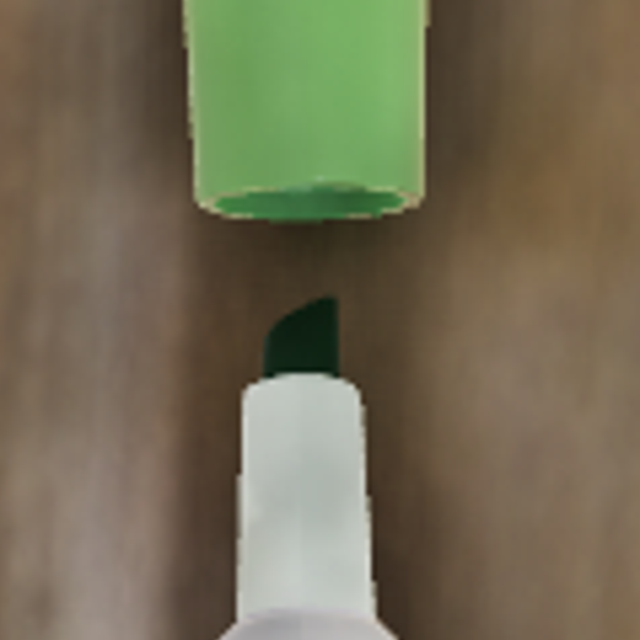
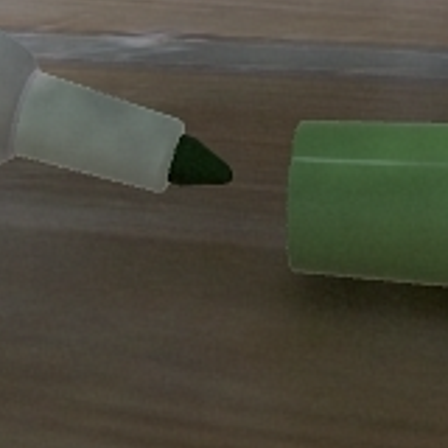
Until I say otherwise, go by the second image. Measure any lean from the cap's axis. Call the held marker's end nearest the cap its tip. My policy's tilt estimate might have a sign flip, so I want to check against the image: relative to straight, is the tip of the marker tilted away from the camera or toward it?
The tip is tilted away from the camera.
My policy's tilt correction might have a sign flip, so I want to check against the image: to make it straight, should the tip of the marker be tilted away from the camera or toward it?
The tip should be tilted toward the camera.
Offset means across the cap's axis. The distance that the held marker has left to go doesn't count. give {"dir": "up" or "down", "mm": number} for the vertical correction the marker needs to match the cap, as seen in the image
{"dir": "down", "mm": 1.6}
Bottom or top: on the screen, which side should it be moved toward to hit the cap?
bottom
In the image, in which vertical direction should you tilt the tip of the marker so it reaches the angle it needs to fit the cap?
Up
